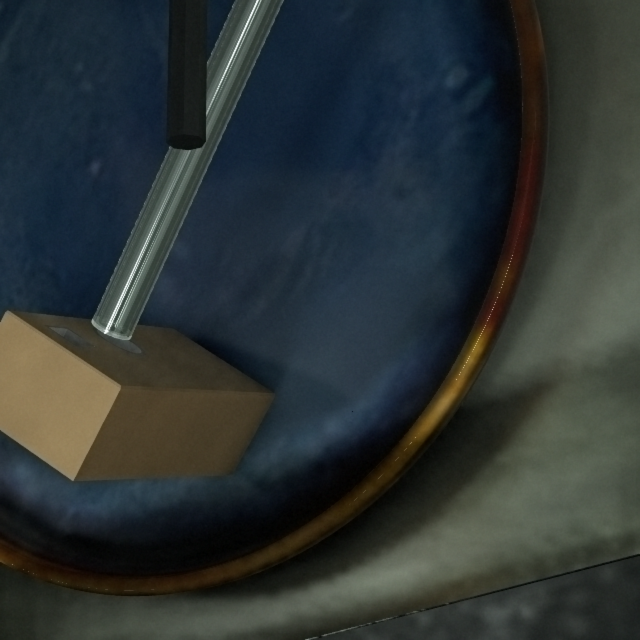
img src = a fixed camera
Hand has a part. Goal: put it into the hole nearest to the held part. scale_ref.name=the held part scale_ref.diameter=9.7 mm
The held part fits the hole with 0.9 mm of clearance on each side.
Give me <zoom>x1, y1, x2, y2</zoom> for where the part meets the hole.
<zoom>30, 160, 220, 350</zoom>
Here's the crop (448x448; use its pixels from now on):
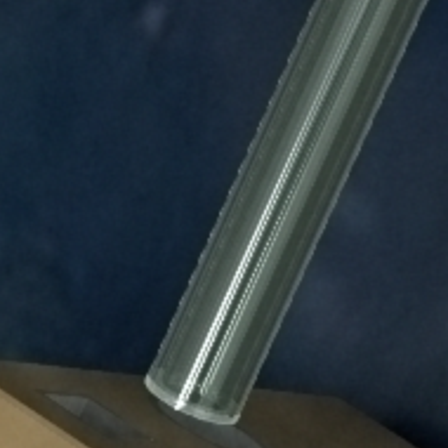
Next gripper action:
Swing the part's tail end 3 degrees to the right and 4 degrees away from the viewer, pivoting on its leading end. Move the part 3 mm to the right and 6 mm away from the viewer. Then guide it straight in.
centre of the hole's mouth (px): (210, 427)
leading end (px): (191, 400)
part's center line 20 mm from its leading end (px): (273, 218)
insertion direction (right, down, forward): [-0.46, 0.87, 0.15]
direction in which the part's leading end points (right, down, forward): [-0.42, 0.88, 0.23]
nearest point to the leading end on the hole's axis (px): (223, 402)
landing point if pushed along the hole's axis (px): (178, 425)
